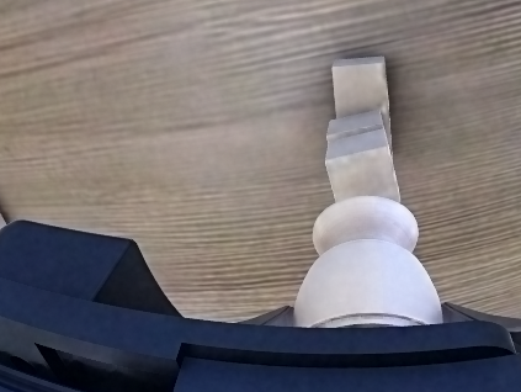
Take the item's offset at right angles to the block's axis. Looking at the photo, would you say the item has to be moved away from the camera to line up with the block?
No

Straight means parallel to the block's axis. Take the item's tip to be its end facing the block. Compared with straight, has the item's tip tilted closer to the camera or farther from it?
Closer to the camera.

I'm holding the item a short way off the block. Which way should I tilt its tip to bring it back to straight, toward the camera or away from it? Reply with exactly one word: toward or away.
away
